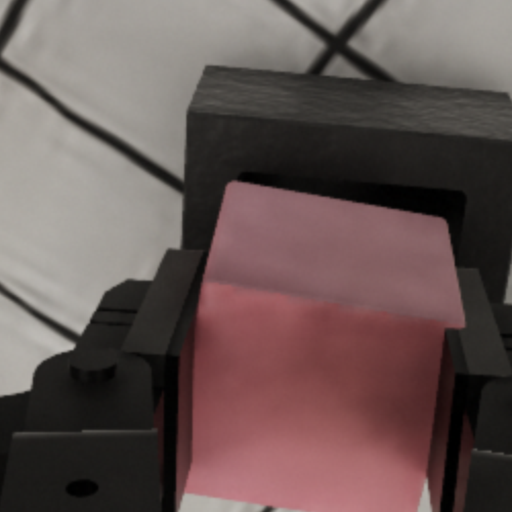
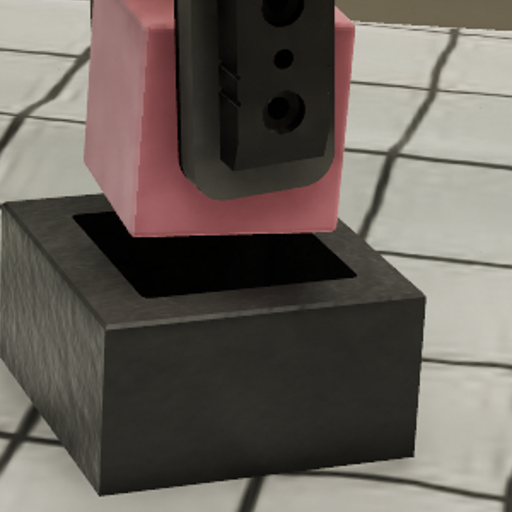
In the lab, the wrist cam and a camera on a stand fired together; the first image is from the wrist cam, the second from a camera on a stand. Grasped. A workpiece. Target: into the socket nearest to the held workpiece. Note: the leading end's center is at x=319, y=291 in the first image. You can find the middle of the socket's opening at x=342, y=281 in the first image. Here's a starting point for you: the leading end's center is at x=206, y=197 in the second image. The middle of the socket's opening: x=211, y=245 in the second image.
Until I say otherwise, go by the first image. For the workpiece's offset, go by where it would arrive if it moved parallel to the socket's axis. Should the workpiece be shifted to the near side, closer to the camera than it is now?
No
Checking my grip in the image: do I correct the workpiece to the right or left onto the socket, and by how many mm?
Right, 3.6 mm
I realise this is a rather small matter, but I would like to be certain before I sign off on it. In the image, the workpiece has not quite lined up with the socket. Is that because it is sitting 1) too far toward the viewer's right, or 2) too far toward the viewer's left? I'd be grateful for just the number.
2
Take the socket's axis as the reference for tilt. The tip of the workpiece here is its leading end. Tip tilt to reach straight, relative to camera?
2° away from the camera.
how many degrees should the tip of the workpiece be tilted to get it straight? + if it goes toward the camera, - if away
-2°
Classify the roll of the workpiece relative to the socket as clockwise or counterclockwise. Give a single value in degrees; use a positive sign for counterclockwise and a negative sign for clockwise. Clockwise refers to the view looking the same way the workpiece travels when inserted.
-5
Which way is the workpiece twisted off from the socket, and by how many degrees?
Clockwise, 5°
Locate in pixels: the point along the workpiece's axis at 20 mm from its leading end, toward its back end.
x=315, y=360
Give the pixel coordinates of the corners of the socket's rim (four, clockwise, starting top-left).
x=237, y=170, x=467, y=191, x=439, y=384, x=225, y=366
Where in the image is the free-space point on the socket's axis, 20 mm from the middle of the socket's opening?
x=342, y=342
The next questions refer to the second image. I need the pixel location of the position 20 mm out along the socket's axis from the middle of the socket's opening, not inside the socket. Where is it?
x=217, y=123
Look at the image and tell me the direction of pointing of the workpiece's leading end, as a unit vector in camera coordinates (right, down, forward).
[-0.07, 0.94, 0.33]
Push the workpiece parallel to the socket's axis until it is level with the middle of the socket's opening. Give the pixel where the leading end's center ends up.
x=203, y=255
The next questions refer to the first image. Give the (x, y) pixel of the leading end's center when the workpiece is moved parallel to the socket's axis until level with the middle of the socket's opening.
x=320, y=264
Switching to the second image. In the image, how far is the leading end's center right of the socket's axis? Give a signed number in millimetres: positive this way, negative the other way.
-1.1
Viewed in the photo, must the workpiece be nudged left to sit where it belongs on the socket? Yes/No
No
